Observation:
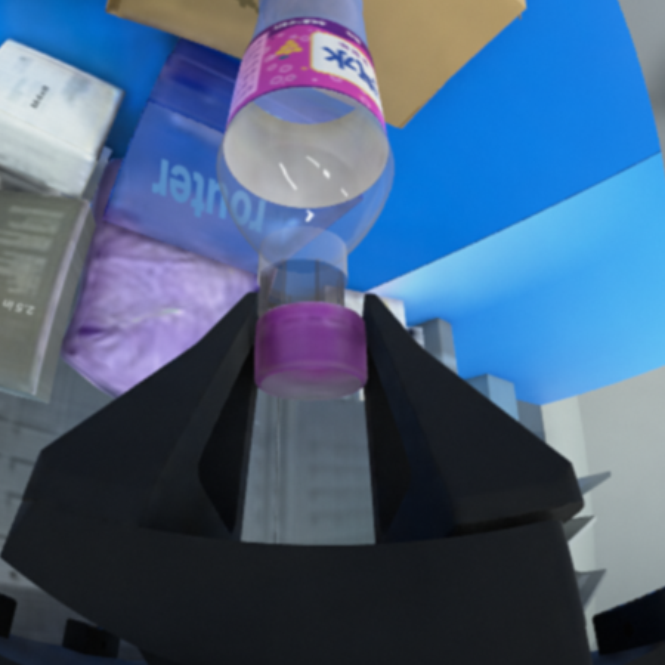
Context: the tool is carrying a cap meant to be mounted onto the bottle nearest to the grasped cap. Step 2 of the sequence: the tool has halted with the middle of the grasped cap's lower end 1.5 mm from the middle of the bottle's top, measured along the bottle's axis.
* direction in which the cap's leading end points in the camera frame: [-0.02, -0.81, 0.59]

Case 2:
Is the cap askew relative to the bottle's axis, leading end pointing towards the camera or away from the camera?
away
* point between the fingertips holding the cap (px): [311, 309]
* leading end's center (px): [310, 328]
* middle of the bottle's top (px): [301, 320]
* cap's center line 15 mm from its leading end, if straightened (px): [310, 380]
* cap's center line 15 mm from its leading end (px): [311, 379]
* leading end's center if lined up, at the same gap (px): [301, 325]
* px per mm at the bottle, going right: 3.7

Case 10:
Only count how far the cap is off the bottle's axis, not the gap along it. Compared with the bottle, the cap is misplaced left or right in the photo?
Right

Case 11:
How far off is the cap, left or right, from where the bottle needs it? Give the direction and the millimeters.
2.4 mm right
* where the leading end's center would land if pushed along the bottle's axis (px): [310, 323]
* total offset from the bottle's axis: 2.9 mm
